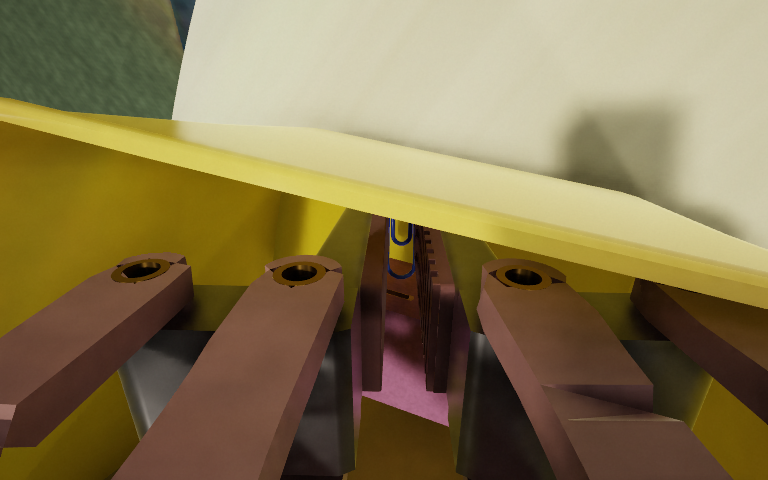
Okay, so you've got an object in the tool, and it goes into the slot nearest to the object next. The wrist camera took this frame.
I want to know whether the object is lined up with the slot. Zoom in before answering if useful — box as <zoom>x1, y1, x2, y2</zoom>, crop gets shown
<zoom>330, 210, 450, 330</zoom>
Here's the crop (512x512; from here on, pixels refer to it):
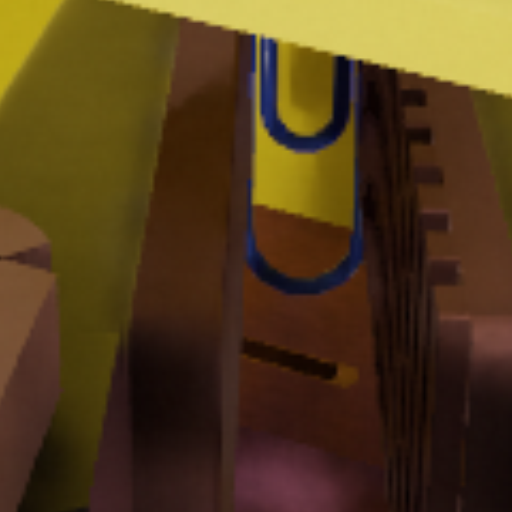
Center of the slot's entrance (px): (263, 352)
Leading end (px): (301, 295)
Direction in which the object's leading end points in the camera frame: [-0.01, 0.99, 0.10]
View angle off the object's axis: 79°
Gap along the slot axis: 4.6 mm
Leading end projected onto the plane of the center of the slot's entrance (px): (289, 358)
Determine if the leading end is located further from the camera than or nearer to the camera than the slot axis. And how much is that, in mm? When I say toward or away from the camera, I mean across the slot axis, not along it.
Nearer, 0.2 mm
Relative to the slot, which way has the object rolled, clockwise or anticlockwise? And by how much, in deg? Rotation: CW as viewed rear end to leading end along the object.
Anticlockwise, 11°
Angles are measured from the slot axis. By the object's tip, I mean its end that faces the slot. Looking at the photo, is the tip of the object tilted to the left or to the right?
To the right.
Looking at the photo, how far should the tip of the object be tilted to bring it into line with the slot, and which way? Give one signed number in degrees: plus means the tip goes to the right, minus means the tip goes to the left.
-10°
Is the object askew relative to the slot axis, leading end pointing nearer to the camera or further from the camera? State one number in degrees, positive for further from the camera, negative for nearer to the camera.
-11
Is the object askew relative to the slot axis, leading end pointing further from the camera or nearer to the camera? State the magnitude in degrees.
Nearer, 11°
